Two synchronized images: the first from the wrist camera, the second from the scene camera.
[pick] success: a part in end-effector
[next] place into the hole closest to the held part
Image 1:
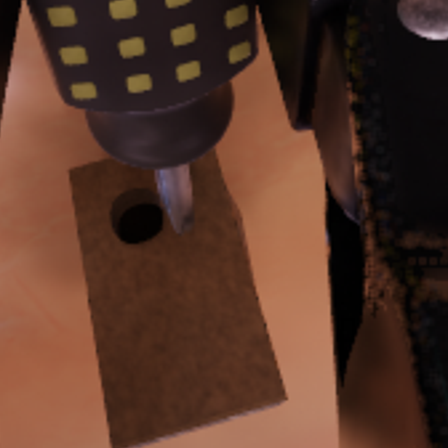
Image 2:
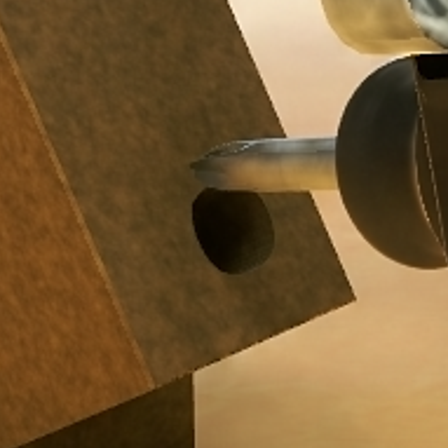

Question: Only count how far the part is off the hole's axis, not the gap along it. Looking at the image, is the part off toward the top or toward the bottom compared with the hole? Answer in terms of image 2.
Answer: It's off toward the top of the image.

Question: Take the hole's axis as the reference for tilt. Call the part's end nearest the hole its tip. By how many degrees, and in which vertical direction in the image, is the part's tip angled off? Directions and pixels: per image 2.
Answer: 14.0° up

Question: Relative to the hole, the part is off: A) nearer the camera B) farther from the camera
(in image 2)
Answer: A

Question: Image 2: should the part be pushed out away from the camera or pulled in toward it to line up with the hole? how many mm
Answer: pushed out away from the camera, 8.8 mm
